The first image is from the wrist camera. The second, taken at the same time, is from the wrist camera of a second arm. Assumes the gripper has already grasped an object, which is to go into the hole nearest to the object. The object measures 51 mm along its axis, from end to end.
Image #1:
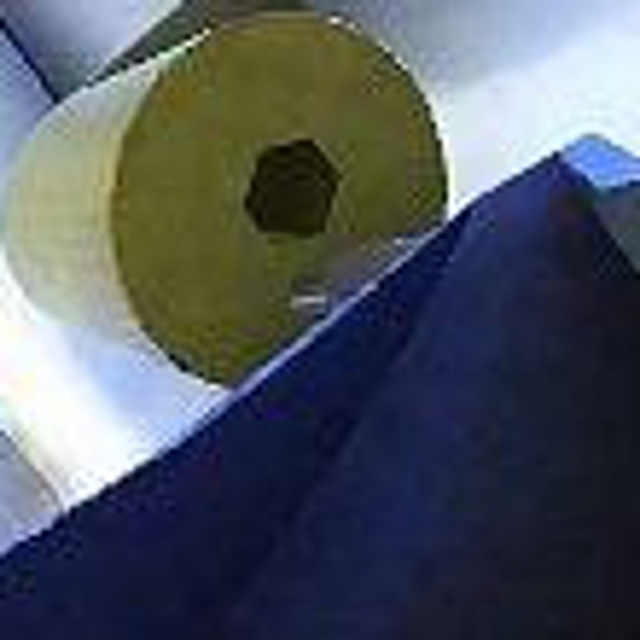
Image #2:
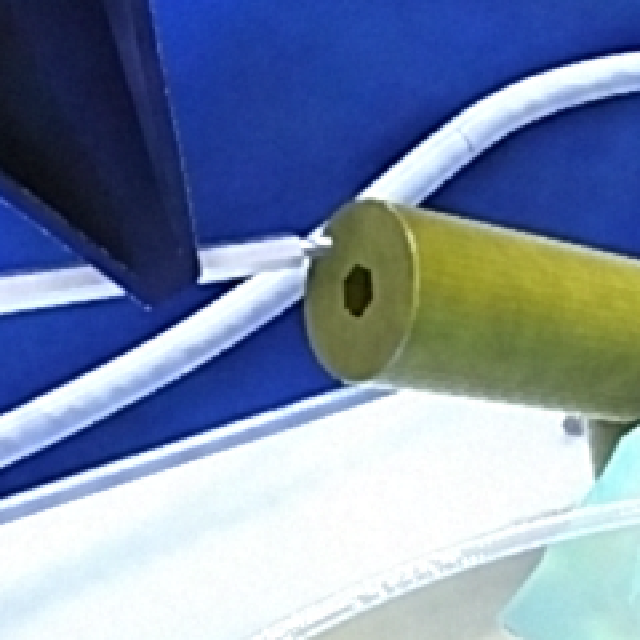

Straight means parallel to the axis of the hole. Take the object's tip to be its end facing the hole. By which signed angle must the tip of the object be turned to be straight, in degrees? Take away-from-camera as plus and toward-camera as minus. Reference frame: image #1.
+22°
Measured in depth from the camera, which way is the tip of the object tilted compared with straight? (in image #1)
Toward the camera
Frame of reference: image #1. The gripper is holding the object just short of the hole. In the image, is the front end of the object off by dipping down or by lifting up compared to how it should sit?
down
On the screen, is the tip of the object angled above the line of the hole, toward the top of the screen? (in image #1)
No
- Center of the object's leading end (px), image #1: (301, 296)
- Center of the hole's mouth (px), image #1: (292, 191)
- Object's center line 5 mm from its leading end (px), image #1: (347, 287)
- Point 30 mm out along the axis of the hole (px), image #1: (468, 180)
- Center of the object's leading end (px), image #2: (330, 244)
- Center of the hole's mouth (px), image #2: (357, 290)
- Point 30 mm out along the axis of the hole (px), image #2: (170, 255)
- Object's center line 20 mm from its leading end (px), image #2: (196, 264)
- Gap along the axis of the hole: 2.8 mm
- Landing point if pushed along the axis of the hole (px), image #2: (346, 248)
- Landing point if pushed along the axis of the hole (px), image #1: (288, 294)
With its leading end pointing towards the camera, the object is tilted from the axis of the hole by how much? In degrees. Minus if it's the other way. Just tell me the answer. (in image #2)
13
